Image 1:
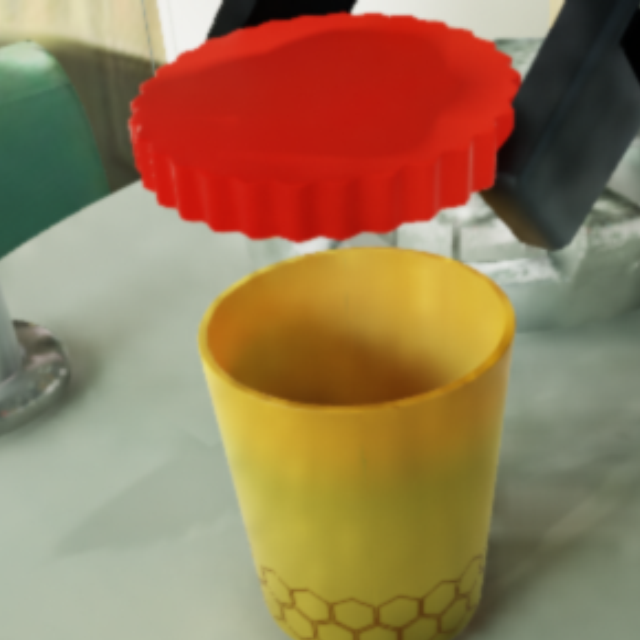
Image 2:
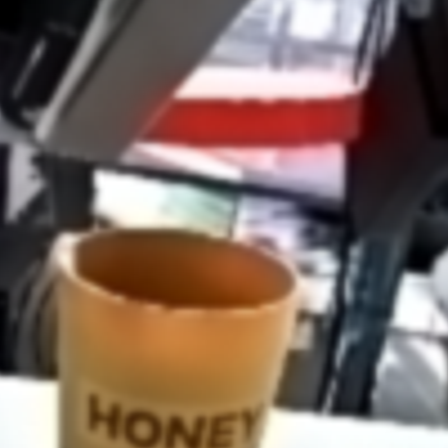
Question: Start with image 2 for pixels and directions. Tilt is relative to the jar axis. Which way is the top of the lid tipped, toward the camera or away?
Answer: away
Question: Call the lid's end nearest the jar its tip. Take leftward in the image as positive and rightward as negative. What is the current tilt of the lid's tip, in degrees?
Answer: -6°
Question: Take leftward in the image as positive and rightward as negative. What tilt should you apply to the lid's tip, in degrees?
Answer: 6°
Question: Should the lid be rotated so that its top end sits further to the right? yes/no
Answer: yes
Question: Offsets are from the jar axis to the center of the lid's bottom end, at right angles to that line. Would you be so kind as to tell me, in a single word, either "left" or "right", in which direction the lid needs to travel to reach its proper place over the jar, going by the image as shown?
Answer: left
